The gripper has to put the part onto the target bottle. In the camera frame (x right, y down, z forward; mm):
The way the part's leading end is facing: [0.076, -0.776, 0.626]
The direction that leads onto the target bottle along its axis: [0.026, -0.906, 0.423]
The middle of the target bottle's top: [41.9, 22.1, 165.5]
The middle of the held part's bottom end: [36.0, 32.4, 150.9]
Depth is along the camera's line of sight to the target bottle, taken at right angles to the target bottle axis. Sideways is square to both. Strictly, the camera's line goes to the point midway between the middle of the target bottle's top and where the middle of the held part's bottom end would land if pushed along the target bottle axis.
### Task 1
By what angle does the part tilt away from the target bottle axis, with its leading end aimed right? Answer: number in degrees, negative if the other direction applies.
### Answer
0

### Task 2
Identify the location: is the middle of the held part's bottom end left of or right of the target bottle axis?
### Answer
Left

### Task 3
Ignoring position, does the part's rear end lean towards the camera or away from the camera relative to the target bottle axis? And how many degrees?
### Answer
14 degrees towards

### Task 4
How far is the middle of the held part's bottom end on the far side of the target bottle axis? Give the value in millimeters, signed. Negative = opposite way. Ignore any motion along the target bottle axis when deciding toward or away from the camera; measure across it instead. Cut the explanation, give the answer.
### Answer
-9.9
